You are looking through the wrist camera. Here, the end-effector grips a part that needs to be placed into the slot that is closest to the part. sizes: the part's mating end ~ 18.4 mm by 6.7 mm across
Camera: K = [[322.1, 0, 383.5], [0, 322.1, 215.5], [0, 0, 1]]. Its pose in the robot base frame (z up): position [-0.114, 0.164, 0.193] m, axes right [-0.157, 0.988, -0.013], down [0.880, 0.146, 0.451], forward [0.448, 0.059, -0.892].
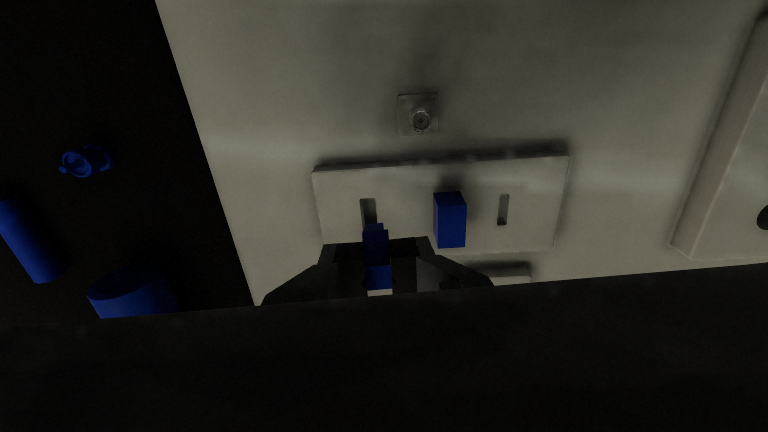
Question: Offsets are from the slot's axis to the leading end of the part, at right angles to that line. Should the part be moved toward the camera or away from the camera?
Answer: away from the camera

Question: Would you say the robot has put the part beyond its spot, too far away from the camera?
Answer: No

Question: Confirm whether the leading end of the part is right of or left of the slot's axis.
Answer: right

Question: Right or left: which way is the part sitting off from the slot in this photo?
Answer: right

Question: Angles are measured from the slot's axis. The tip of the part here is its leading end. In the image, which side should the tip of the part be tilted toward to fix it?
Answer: Right

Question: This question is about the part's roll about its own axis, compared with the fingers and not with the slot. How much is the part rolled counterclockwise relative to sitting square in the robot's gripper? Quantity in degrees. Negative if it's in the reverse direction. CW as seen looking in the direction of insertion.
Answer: 0

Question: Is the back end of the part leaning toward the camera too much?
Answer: Yes

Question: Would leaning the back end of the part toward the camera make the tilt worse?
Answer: Yes

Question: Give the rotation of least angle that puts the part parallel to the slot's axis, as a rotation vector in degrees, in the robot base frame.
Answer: [3, 4, 0]

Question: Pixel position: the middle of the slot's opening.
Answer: (369, 216)

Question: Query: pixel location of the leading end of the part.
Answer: (376, 243)

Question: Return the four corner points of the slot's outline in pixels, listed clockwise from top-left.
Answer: (359, 198), (375, 197), (378, 233), (363, 234)

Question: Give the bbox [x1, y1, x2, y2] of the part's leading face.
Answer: [366, 222, 386, 263]

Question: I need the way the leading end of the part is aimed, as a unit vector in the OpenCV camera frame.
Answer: [-0.04, -0.39, 0.92]

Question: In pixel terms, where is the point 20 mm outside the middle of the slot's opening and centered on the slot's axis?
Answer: (366, 237)

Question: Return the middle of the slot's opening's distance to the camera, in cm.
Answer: 15.7 cm

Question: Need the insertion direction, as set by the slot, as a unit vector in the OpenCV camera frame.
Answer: [0.01, -0.45, 0.89]

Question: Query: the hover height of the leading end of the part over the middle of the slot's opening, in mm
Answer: 25.3 mm

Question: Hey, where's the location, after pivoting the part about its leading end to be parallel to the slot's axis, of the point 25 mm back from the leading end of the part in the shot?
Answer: (374, 281)

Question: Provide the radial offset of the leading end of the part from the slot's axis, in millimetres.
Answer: 4.6 mm

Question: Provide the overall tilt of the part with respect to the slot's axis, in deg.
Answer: 5 deg
